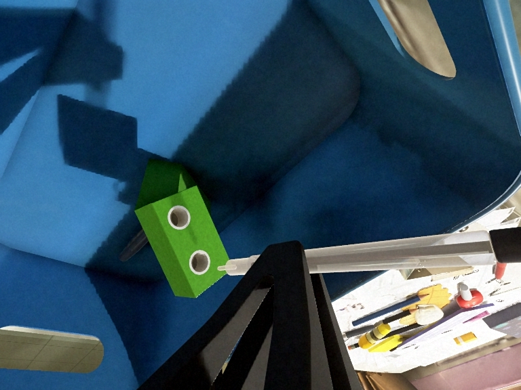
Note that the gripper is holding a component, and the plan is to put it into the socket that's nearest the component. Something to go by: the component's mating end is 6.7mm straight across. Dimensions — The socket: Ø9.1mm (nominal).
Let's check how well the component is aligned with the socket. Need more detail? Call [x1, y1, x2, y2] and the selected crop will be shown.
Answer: [170, 220, 270, 320]
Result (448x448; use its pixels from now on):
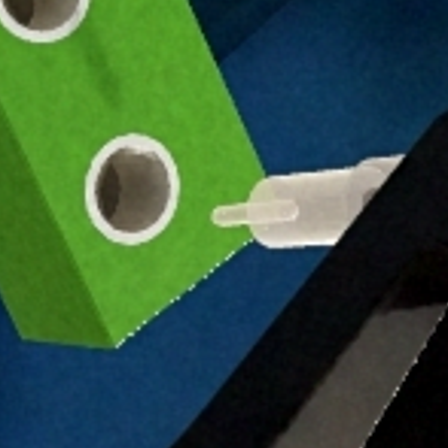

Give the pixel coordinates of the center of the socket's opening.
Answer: (133, 188)

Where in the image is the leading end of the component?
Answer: (215, 216)

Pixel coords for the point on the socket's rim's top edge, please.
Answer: (134, 144)

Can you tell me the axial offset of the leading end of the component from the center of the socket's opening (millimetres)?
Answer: 8 mm

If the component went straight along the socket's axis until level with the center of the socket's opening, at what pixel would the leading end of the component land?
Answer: (173, 217)

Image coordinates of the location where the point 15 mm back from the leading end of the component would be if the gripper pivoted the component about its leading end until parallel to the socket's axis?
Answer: (307, 213)

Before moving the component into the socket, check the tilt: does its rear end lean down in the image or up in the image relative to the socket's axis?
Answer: Up

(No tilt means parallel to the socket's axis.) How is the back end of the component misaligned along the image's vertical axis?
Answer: Tilted up

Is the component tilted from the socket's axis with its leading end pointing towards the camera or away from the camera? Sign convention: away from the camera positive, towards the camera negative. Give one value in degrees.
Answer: -4

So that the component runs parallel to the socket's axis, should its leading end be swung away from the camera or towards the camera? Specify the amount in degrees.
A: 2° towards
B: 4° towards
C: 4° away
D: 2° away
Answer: C

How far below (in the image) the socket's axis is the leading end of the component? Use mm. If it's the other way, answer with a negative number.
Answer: 3

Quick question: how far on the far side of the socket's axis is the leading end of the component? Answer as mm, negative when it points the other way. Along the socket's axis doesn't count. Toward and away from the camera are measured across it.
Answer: 5

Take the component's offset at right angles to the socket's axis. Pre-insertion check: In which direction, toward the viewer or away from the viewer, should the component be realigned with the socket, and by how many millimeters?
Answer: Toward the viewer, 5 mm
